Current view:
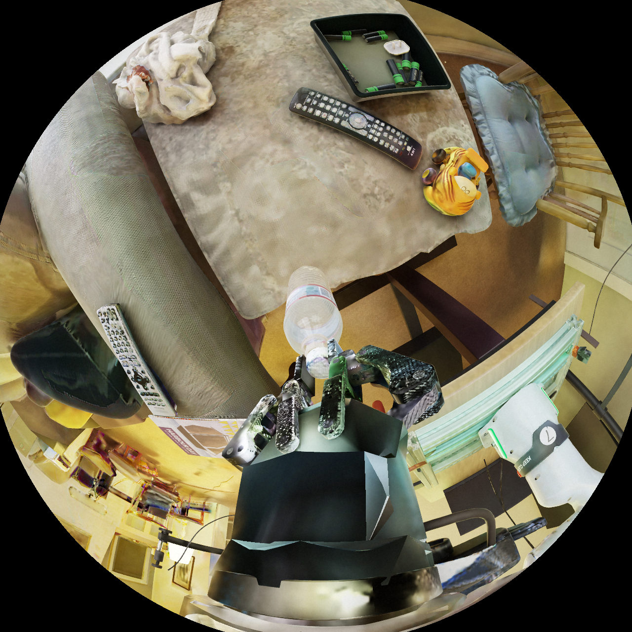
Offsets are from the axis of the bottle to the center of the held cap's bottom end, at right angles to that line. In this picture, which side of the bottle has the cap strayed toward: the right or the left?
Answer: It has strayed toward the right.

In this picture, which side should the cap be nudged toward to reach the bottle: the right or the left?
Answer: It should be nudged toward the left.

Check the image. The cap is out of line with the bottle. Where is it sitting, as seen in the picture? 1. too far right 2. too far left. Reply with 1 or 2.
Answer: 1

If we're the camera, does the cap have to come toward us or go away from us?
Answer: away from us

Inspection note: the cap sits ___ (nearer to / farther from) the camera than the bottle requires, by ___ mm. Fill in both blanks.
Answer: Nearer to, 3.8 mm

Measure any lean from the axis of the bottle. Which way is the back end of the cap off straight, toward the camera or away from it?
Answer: Toward the camera, by 6°.
